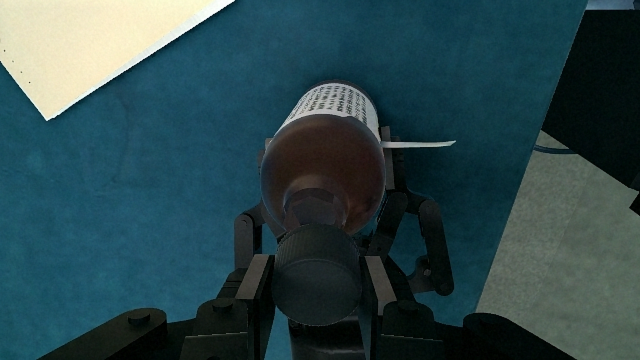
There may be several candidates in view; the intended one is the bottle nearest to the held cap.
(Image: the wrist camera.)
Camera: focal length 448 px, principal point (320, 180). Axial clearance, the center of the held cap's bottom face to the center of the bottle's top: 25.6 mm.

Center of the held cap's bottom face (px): (317, 257)
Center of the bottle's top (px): (312, 223)
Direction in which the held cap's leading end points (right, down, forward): [0.02, -0.46, 0.89]
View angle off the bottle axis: 26.9°
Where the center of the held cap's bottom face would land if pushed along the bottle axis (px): (323, 225)
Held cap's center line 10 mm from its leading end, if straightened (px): (315, 273)
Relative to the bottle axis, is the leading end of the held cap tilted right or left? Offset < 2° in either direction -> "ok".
Left
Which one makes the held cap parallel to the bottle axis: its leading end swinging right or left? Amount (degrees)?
4.7° right
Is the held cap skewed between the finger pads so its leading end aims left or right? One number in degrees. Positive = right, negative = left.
0.5
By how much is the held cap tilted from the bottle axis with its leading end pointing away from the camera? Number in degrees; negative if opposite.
-5.8
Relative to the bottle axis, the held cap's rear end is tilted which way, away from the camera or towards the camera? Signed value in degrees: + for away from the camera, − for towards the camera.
5.8
